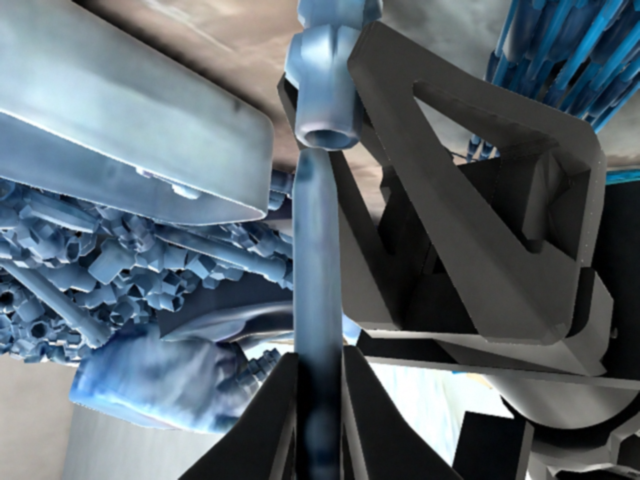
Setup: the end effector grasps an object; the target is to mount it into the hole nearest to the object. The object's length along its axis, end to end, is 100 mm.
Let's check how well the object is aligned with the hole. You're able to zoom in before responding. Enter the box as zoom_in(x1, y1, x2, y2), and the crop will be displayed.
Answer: zoom_in(190, 110, 420, 340)
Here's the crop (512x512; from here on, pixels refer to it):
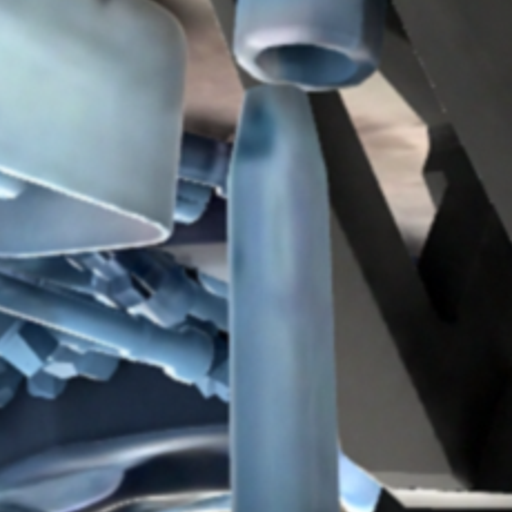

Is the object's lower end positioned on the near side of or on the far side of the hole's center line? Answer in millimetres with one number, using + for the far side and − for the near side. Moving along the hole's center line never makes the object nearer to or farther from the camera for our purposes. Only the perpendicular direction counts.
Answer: 4

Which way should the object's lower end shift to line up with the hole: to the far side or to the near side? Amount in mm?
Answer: 4 mm to the near side

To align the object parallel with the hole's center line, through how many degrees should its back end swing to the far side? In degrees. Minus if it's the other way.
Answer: 1

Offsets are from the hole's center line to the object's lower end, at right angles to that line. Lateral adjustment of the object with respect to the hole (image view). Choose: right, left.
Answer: Right

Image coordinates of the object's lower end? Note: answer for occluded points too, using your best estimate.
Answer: [274, 95]

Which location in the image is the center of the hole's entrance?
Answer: [306, 64]

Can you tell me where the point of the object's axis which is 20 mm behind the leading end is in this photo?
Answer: [280, 280]

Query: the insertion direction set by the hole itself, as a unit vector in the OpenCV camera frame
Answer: [0.08, -0.98, 0.20]

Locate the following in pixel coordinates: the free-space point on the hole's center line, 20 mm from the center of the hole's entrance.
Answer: [289, 253]

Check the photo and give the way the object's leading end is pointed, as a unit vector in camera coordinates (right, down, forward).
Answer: [-0.03, -0.98, 0.21]

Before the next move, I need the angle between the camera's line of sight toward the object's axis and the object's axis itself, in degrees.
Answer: 69

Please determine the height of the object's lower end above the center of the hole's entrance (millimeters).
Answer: 2

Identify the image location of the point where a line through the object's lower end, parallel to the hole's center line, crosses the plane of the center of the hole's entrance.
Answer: [276, 75]

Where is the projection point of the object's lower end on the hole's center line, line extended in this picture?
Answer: [304, 84]
